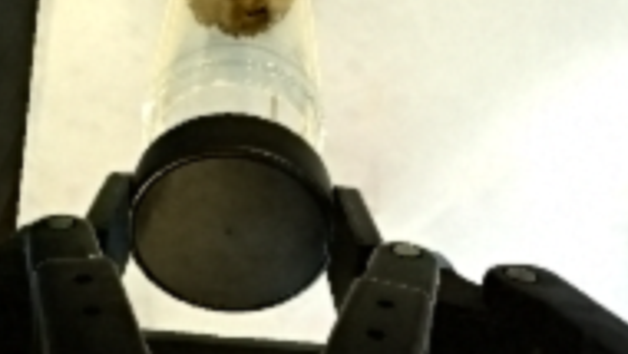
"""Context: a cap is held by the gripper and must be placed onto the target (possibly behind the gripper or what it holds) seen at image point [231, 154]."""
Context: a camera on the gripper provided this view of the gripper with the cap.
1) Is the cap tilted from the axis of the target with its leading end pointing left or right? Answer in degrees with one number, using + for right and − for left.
0
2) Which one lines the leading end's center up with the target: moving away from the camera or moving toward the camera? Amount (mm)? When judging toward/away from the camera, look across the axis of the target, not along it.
toward, 11 mm
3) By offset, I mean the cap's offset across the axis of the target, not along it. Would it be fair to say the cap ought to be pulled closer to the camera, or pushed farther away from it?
pulled
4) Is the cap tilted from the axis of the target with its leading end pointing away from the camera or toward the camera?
away
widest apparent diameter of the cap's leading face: 201 px
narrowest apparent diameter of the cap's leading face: 160 px
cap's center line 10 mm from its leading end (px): [230, 224]
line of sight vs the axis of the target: 38°
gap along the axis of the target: 3 mm
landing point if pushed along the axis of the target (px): [232, 190]
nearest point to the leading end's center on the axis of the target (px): [231, 161]
